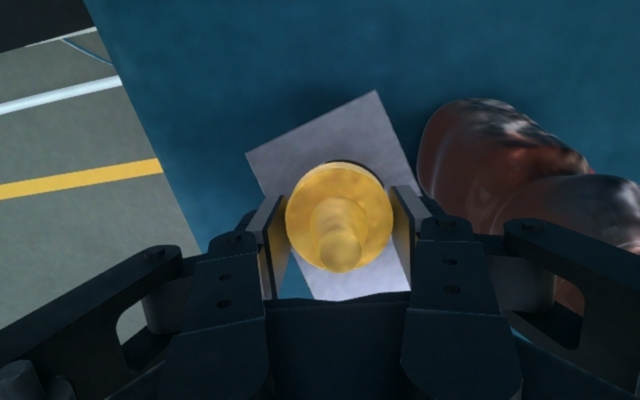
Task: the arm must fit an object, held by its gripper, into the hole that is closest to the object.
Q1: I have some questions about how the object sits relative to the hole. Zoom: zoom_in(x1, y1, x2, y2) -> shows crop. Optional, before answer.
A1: zoom_in(260, 120, 430, 290)
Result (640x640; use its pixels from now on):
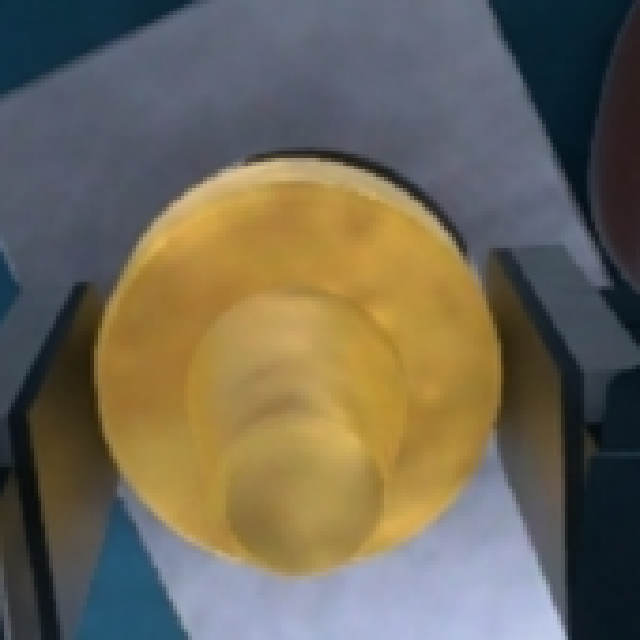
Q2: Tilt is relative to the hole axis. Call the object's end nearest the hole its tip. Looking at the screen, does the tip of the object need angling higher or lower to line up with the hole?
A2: Lower
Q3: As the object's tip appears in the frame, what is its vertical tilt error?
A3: Tip tilted up
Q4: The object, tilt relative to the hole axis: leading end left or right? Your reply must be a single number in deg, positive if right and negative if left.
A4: -4
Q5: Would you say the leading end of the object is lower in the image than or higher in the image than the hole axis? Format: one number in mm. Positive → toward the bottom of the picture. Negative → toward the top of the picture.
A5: 0
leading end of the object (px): [295, 337]
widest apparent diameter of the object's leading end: 365 px
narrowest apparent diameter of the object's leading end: 348 px
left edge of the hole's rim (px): [130, 324]
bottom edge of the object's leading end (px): [294, 507]
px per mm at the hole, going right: 9.0
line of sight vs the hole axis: 10 degrees
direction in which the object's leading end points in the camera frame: [0.04, -0.25, 0.97]
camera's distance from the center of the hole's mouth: 15.7 cm
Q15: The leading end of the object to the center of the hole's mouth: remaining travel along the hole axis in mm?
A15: Unclear when looking along the axis: about 0 to 15 mm. A side view would help.
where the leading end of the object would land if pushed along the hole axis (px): [300, 326]
